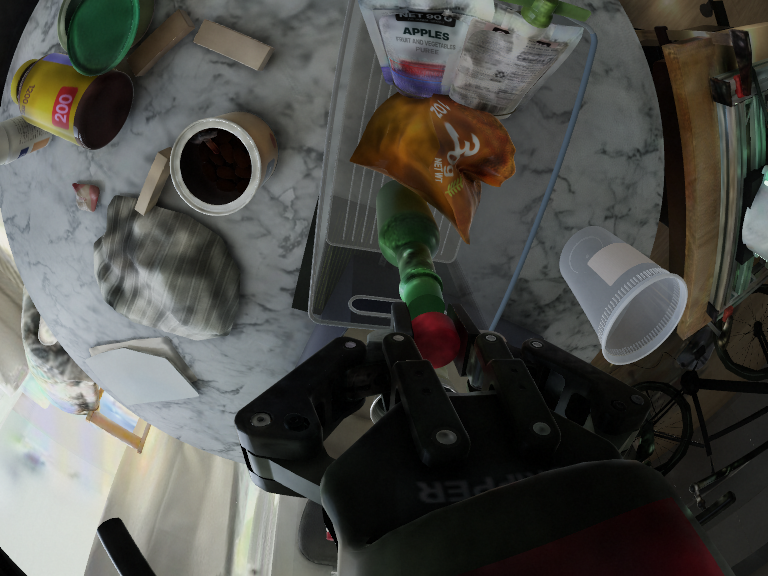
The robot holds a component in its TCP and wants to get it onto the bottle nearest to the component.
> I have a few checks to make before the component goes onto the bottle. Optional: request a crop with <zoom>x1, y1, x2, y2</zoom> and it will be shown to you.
<zoom>370, 240, 490, 360</zoom>
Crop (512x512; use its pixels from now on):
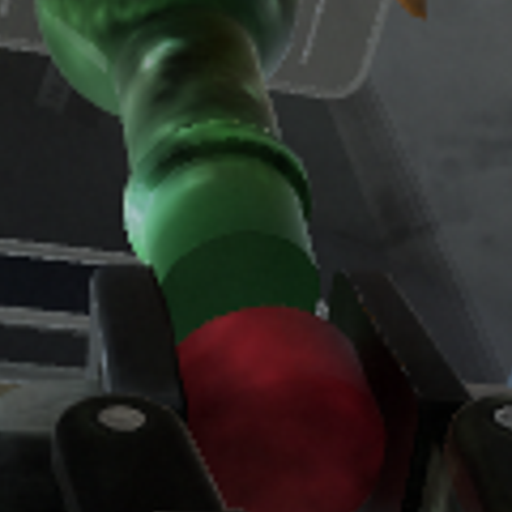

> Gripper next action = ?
Tilt the component's rear end 3° left and 6° to the far side, pivoting on its leading end. Shift the component 5 mm to the far side. Then guide it straight on.

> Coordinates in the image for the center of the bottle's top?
(239, 299)

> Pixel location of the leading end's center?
(257, 395)

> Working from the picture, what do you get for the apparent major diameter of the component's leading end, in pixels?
214 px

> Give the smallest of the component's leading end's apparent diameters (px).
168 px

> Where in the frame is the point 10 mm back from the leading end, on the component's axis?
(273, 449)

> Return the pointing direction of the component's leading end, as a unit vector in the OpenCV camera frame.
[-0.06, -0.46, 0.88]

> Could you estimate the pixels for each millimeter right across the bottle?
7.9

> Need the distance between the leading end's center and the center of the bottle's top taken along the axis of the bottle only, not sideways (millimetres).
23 mm

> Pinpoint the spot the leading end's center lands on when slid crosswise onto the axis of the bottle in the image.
(267, 423)

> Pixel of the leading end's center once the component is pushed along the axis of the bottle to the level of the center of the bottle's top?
(229, 271)

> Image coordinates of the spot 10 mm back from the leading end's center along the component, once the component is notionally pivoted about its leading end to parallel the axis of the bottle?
(270, 457)
